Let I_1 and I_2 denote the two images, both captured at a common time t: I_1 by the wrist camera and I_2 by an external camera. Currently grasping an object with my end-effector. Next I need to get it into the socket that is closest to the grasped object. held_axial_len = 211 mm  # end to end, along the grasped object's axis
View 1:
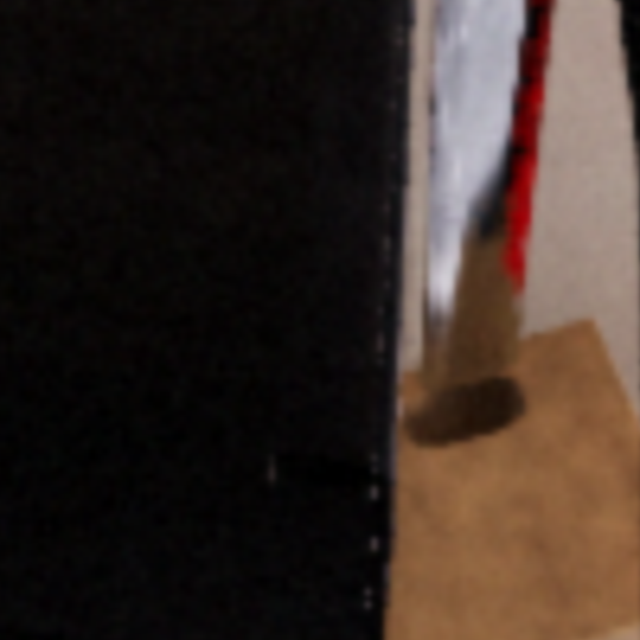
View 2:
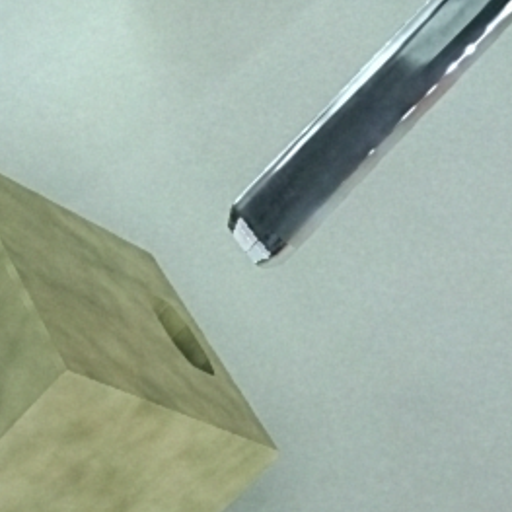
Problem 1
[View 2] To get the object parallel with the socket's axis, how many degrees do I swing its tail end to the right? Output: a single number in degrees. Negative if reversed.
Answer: 0.0
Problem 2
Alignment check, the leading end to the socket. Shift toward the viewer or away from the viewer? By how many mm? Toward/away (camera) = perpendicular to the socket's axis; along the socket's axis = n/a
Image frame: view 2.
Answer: Away, 0.8 mm
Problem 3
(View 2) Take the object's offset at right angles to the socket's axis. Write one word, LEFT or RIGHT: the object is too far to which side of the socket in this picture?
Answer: LEFT
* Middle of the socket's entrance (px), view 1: [463, 410]
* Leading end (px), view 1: [465, 373]
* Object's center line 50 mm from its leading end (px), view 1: [487, 110]
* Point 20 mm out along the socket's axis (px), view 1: [468, 331]
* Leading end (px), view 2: [245, 246]
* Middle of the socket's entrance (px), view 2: [180, 332]
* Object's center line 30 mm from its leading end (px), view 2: [423, 62]
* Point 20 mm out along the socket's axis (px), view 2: [291, 218]
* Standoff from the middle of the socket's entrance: 13.8 mm
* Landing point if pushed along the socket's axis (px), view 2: [169, 324]
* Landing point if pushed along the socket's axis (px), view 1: [462, 425]
